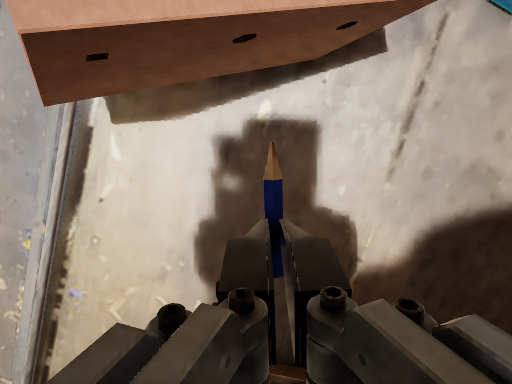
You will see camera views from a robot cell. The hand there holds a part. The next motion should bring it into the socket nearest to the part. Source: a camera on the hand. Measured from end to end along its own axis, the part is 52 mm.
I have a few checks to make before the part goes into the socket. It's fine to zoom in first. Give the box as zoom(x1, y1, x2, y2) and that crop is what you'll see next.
zoom(170, 0, 440, 270)
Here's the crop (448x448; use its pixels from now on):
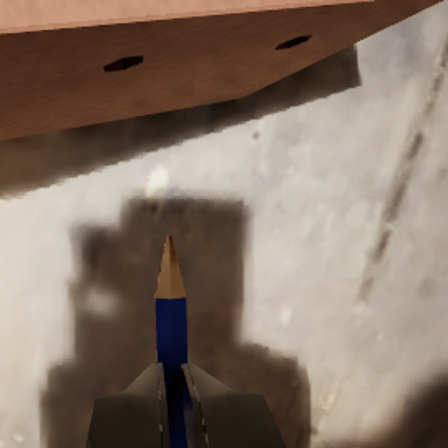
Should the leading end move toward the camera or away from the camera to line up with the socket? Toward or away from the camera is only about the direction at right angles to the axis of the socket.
Toward
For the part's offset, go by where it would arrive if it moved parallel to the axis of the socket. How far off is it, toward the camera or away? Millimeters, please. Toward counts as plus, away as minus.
-9.7 mm
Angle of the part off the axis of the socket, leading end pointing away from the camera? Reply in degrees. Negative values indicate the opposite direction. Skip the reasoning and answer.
-1.5
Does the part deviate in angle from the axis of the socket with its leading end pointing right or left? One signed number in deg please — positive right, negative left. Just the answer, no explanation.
12.8
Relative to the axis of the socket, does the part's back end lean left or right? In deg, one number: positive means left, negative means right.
12.8
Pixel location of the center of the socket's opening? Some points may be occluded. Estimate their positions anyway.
(123, 64)
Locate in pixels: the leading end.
(169, 235)
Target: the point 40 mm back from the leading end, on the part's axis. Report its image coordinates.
(172, 407)
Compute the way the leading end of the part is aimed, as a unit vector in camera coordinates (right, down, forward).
[-0.03, -0.98, -0.21]
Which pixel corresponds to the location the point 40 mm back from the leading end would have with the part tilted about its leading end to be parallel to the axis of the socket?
(211, 403)
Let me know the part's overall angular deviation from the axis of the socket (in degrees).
12.9 degrees
